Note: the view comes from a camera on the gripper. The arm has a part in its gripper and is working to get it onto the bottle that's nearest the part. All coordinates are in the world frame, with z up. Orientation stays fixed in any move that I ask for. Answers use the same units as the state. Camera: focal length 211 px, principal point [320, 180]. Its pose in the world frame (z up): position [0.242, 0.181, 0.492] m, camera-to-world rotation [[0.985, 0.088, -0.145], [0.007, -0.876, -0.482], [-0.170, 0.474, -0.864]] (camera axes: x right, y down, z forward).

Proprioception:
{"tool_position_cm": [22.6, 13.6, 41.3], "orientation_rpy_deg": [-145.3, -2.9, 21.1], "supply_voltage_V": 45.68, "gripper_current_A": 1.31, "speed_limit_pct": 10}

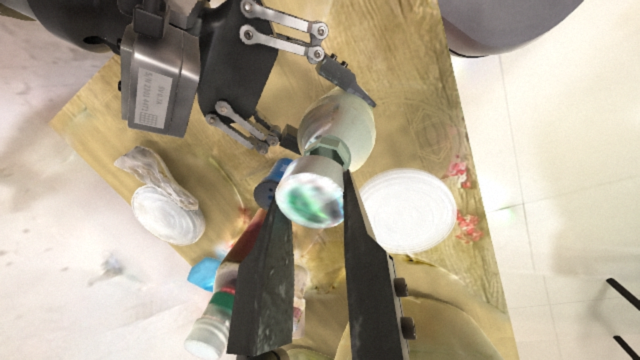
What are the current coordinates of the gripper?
[22.6, 13.6, 41.3]
